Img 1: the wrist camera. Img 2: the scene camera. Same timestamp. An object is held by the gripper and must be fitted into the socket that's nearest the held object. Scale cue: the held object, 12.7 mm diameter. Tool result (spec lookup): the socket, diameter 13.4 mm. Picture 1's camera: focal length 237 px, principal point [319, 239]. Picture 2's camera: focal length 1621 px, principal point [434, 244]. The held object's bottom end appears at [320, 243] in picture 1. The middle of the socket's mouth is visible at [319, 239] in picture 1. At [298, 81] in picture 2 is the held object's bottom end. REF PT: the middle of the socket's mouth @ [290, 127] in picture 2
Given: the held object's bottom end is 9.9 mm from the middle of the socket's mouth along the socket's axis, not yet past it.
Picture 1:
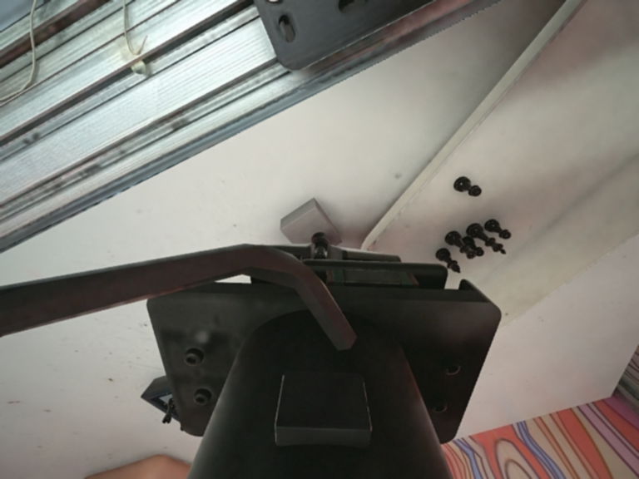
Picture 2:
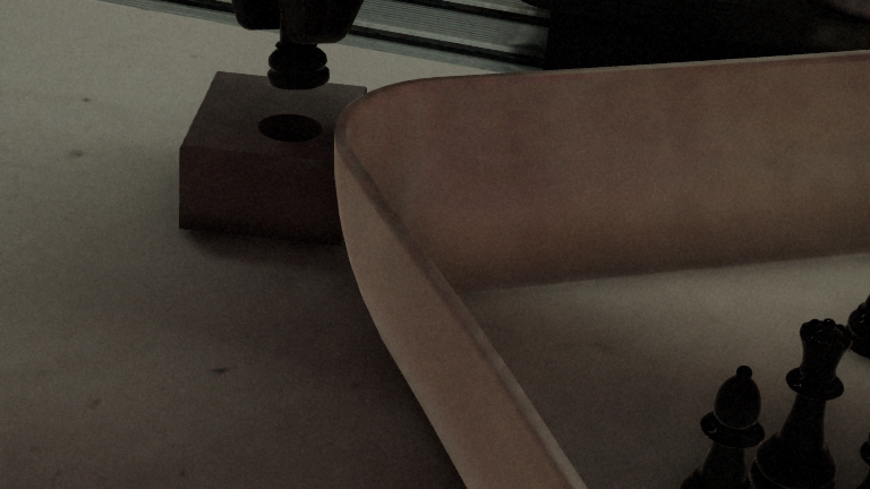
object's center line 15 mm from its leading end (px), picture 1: [320, 255]
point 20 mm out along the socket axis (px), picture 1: [322, 253]
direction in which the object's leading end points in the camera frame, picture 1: [0.04, -0.51, 0.86]
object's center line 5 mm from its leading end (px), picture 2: [297, 57]
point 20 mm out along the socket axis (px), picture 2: [294, 37]
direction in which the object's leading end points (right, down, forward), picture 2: [0.02, 0.91, 0.41]
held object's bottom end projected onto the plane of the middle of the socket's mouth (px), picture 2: [296, 124]
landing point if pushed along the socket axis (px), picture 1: [319, 237]
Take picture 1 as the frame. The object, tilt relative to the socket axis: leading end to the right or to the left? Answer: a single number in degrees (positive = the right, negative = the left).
8
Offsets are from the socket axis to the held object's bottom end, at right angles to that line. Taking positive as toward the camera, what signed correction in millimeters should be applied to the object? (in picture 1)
-2 mm
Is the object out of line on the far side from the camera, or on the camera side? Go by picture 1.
On the camera side, 2 mm.
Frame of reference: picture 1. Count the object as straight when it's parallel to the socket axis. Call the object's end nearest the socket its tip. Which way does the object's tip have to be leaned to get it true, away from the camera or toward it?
Toward
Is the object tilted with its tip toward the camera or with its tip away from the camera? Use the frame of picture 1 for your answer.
It's tilted 2° with its tip away from the camera.
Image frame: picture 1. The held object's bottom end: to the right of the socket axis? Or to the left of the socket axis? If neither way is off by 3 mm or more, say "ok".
ok
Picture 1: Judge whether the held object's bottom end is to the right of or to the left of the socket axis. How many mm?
0 mm
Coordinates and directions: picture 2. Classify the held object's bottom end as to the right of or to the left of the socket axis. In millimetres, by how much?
right, 1 mm
